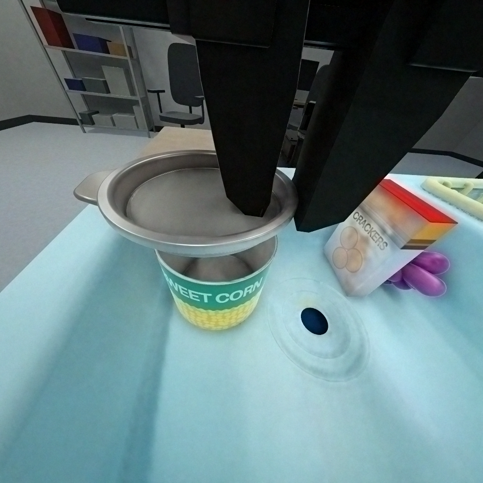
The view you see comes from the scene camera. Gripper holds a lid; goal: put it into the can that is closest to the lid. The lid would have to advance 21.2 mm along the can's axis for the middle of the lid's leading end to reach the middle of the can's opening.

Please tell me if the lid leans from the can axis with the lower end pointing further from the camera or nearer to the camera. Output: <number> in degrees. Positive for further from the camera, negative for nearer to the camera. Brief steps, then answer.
Lower end at (208, 201)
10 mm back along its center line: (207, 176)
If it were straight, that would be at (207, 175)
The difference has a component of 0.1 px nearer to the camera
At about 1.28 px/mm, that's 0.1 / 1.28 = 0.1 mm
Its rear end leans asin(0.1 / 10) = 1° that way, so its lower end points further from the camera
Answer: 1

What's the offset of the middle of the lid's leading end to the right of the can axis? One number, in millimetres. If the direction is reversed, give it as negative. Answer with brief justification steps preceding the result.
Lower end at (208, 201), can at (218, 231)
Gap along the axis ≈ 21.2 mm
Pushed straight in, it lands at (210, 241)
Its miss has a component of 8.3 px to the left
Scale that way ≈ 2.08 px/mm
Offset = 8.3 / 2.08 = 4.0 mm
Answer: -4.0

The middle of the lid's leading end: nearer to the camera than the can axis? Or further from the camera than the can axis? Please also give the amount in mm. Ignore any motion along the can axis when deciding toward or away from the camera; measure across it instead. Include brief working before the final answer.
Lower end at (208, 201), can at (218, 231)
Gap along the axis ≈ 21.2 mm
Pushed straight in, it lands at (210, 241)
Its miss has a component of 10.0 px nearer to the camera
Scale that way ≈ 1.41 px/mm
Offset = 10.0 / 1.41 = 7.1 mm
Answer: nearer, 7.1 mm
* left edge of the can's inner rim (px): (157, 232)
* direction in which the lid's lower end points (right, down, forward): [-0.09, 0.70, 0.71]
